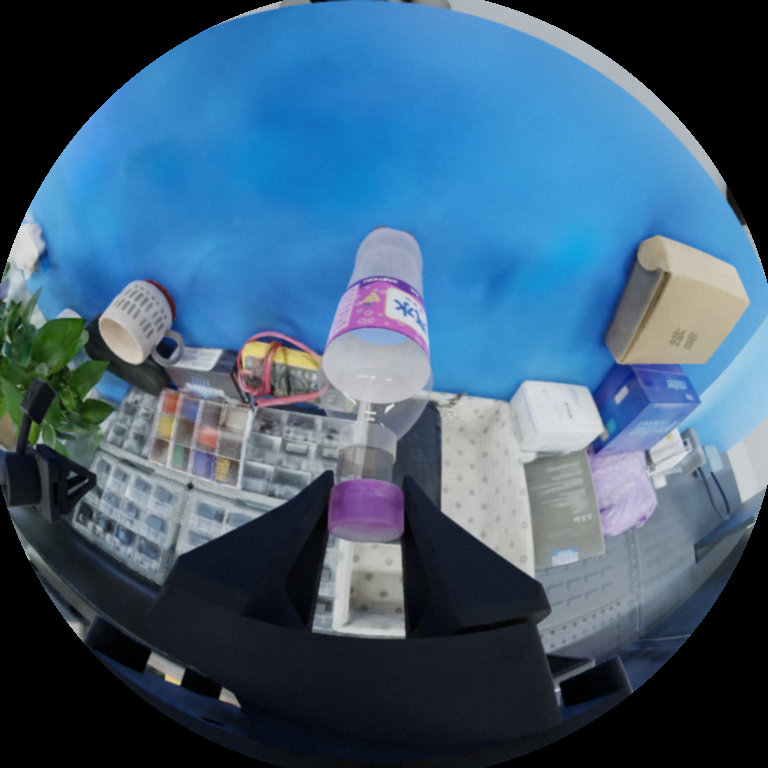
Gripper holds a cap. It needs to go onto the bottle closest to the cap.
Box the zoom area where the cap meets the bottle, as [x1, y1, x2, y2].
[330, 470, 440, 580]
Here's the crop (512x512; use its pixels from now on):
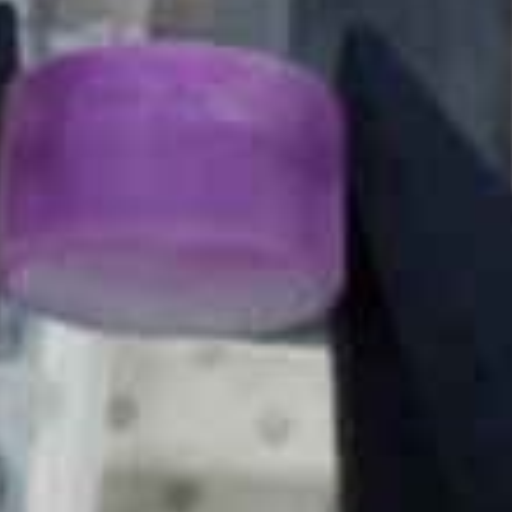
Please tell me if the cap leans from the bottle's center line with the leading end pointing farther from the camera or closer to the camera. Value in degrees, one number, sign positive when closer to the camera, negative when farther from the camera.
-10
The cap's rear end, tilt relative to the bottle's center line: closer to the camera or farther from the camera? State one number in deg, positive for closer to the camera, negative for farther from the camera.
+10
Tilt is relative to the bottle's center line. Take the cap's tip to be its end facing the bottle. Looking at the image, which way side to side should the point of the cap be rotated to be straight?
Right
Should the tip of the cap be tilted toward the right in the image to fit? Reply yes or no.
yes
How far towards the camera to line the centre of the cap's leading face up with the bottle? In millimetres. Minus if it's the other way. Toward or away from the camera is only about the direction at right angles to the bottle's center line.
0
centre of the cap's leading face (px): (171, 119)
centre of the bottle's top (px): (155, 64)
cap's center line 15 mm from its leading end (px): (166, 276)
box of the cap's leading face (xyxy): [1, 38, 342, 182]
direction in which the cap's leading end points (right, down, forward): [0.00, -0.66, 0.75]
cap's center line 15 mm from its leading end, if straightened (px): (156, 282)
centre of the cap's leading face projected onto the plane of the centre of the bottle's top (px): (176, 65)
